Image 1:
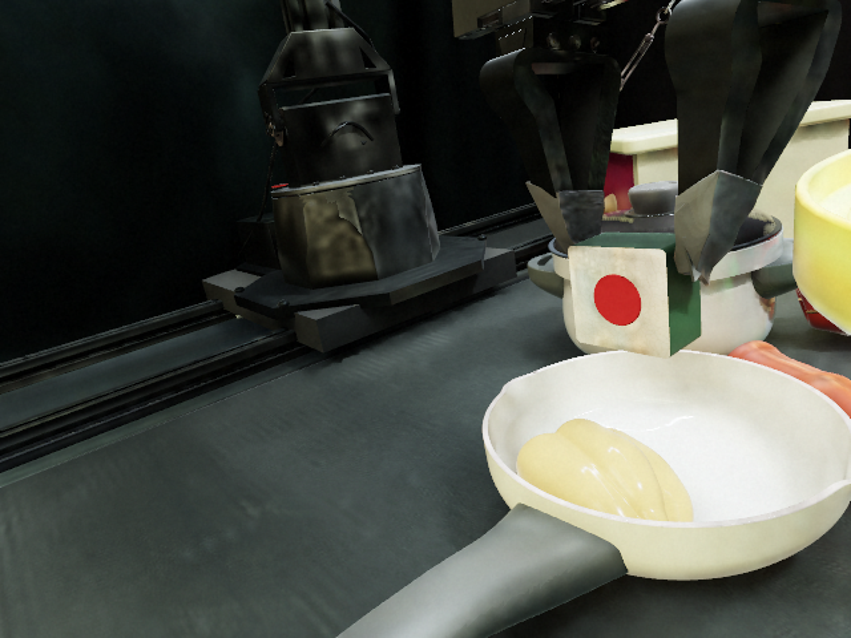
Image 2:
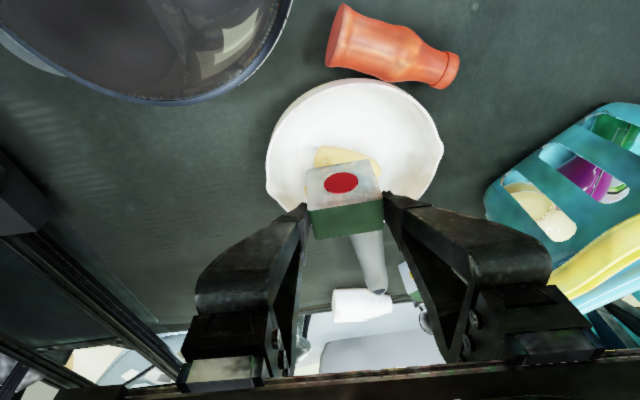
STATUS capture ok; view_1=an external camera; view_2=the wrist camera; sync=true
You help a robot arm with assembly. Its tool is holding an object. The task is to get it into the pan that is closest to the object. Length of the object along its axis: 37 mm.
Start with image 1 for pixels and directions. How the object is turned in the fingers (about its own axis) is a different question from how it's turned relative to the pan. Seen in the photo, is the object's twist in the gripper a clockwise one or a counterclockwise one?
It's a counterclockwise twist.
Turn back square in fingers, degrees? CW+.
+4°
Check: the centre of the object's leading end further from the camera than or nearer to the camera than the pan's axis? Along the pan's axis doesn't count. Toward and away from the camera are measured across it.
Further
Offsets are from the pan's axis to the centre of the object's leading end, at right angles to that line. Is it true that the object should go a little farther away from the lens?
No
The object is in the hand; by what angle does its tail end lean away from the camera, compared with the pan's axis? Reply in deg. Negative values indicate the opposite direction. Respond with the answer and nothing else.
1
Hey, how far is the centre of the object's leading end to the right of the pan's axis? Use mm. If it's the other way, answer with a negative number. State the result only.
-2.7
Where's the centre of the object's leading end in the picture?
[636, 340]
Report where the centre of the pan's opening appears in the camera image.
[649, 416]
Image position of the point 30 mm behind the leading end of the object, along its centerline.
[631, 259]
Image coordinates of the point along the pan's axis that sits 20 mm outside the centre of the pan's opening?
[646, 364]
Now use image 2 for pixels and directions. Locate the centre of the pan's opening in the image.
[352, 170]
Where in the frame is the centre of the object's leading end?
[339, 178]
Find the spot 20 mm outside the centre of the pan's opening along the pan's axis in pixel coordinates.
[357, 187]
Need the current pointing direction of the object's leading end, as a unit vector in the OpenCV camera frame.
[-0.06, -0.63, 0.77]
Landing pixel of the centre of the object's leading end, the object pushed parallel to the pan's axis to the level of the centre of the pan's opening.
[335, 158]
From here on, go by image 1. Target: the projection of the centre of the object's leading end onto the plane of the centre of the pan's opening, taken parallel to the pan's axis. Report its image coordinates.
[640, 396]
